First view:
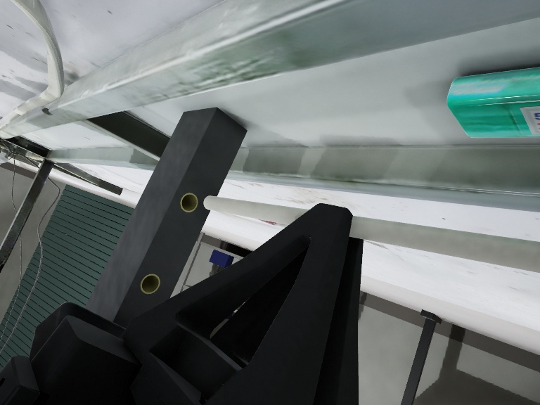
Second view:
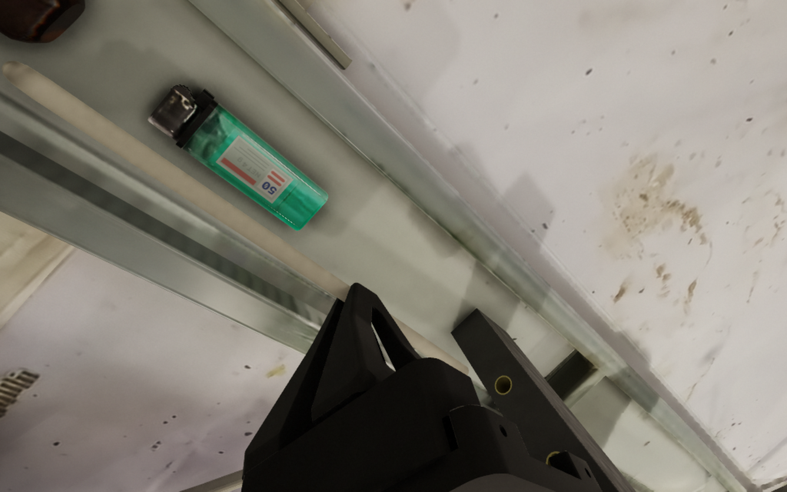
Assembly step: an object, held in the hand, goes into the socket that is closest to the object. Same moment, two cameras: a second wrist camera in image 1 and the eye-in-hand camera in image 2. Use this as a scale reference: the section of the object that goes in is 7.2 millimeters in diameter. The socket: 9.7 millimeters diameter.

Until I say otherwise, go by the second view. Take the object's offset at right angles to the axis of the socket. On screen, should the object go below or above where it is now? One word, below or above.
above

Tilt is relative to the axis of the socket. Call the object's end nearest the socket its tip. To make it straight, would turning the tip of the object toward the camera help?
No

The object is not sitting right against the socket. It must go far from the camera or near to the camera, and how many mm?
Near to the camera, by 3.3 mm.

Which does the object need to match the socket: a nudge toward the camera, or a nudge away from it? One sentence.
It needs a nudge toward the camera.
